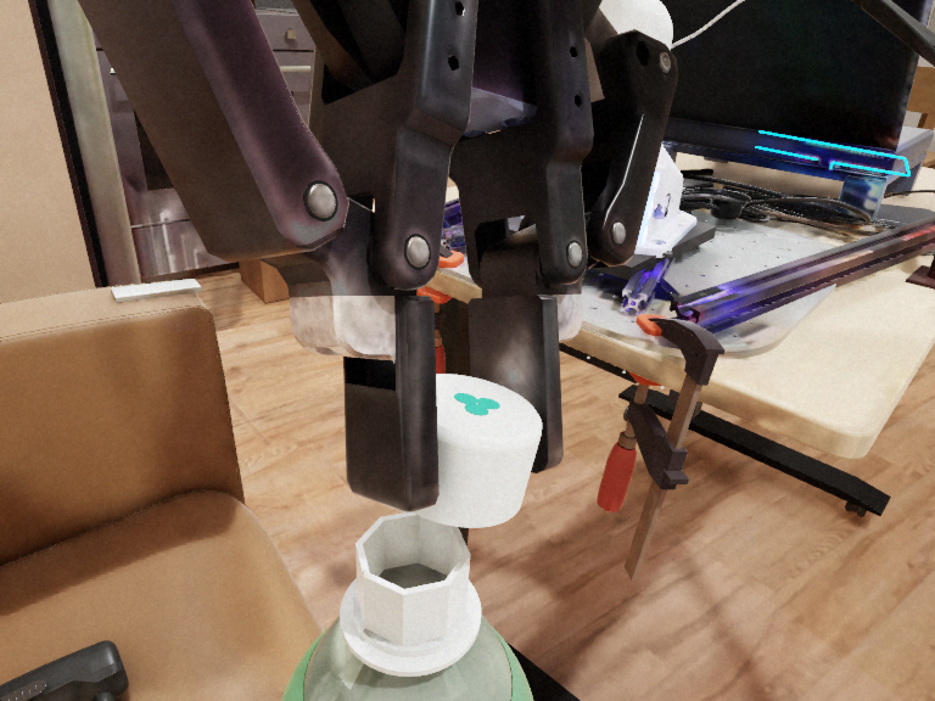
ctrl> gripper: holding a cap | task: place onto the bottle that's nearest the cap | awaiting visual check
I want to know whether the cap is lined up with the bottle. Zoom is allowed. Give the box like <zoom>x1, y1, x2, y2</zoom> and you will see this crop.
<zoom>260, 330, 610, 680</zoom>
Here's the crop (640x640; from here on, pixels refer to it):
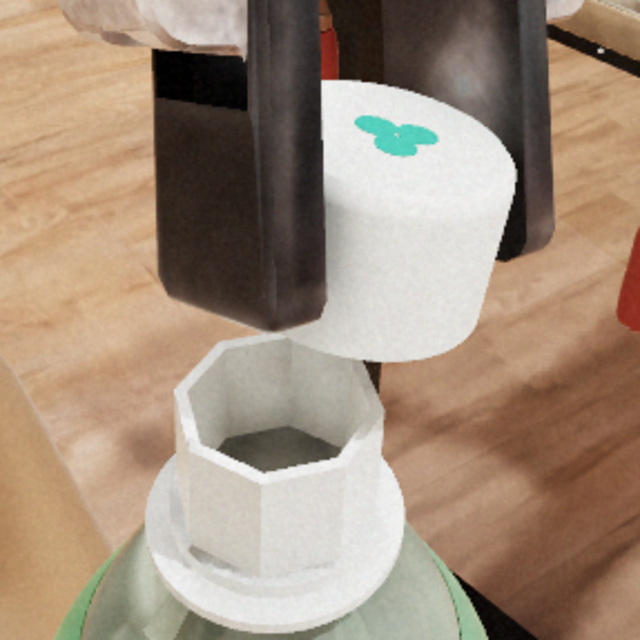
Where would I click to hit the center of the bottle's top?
[279, 399]
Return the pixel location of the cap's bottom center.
[351, 280]
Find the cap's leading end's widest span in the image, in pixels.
262
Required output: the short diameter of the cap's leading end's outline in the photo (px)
138
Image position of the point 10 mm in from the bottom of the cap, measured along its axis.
[370, 204]
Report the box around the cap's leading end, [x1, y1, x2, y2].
[222, 212, 478, 361]
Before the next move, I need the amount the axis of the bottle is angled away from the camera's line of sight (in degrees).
45
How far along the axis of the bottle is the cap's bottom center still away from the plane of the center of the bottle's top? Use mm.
14.4 mm
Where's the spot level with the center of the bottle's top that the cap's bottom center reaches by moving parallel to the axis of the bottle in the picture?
[347, 373]
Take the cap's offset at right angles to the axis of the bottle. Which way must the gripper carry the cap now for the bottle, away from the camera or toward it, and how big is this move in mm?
Toward the camera, 4.4 mm.
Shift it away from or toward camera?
Toward
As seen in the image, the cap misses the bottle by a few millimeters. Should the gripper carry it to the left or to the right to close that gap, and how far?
To the left, 7.9 mm
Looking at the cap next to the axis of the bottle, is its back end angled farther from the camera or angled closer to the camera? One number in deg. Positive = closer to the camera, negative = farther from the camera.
-8
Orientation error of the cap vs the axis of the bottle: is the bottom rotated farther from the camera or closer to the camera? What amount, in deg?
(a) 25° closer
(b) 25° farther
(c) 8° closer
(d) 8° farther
c
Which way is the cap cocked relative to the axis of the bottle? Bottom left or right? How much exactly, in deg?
10° left
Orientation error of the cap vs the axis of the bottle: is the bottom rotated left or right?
left
